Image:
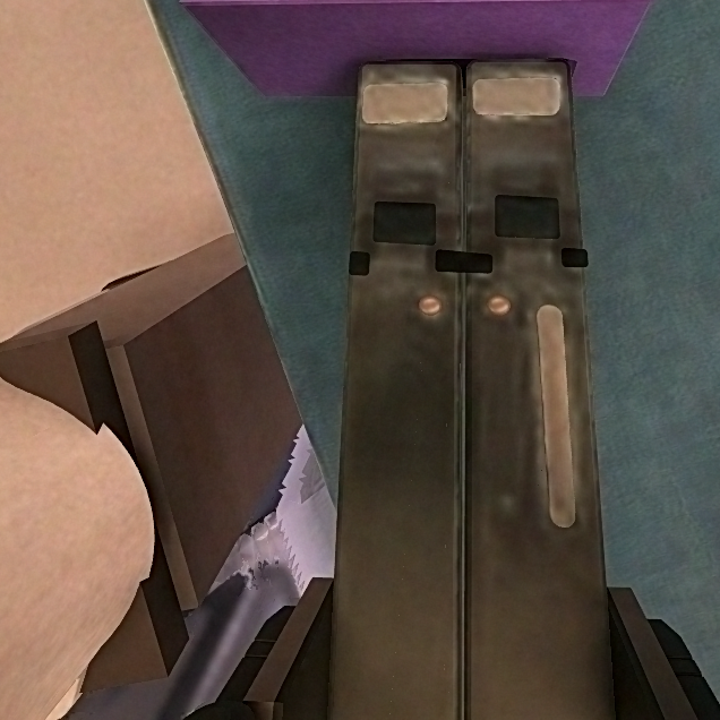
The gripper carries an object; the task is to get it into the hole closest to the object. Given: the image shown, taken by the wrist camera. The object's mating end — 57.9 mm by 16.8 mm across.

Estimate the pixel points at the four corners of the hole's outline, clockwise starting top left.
(374, 59), (578, 58), (568, 88), (384, 88)
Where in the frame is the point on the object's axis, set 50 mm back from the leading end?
(463, 248)
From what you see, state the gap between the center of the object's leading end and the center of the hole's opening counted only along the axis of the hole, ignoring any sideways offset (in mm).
3 mm
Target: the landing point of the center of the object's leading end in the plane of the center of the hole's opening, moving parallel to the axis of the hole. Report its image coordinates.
(464, 58)
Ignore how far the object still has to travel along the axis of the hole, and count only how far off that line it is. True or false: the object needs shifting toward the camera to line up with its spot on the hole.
False
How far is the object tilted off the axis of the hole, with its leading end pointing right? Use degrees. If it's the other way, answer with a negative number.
-1
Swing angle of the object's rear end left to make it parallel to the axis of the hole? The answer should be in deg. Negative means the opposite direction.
1
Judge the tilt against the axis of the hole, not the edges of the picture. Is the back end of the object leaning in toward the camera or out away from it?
away
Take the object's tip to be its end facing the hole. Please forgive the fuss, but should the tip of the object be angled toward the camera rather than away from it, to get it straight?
No
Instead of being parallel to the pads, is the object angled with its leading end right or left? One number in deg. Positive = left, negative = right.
-1
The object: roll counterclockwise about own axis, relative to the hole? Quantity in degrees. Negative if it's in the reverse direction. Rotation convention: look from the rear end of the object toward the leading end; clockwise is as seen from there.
0
